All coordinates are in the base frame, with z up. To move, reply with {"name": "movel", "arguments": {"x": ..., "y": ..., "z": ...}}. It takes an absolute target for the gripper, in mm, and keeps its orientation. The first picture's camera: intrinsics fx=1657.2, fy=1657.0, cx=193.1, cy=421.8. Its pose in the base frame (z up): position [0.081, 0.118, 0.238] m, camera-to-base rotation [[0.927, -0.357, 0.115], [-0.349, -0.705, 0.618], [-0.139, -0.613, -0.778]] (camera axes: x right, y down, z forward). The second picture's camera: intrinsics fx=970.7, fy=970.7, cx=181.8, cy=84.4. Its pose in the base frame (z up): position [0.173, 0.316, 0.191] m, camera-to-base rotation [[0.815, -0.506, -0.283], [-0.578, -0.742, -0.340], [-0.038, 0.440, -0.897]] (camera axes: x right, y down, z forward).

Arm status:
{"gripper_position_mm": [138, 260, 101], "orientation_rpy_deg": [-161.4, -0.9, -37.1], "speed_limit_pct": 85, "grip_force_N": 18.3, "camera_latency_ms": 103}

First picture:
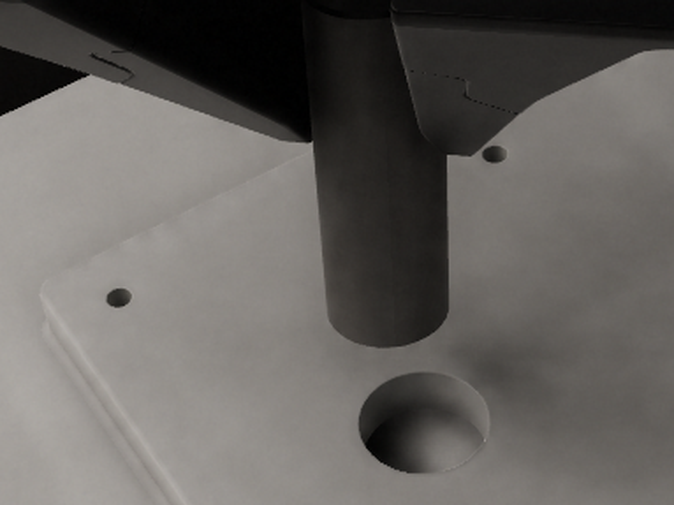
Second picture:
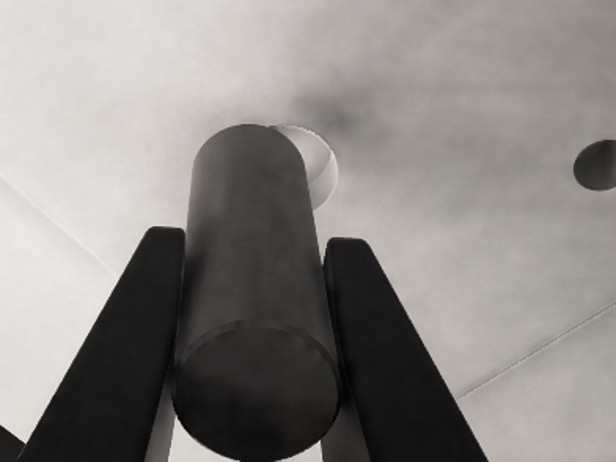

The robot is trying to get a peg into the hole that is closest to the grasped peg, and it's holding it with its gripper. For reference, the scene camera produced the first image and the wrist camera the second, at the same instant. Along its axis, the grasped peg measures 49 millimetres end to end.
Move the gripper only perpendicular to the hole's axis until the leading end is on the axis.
{"name": "movel", "arguments": {"x": 138, "y": 250, "z": 101}}
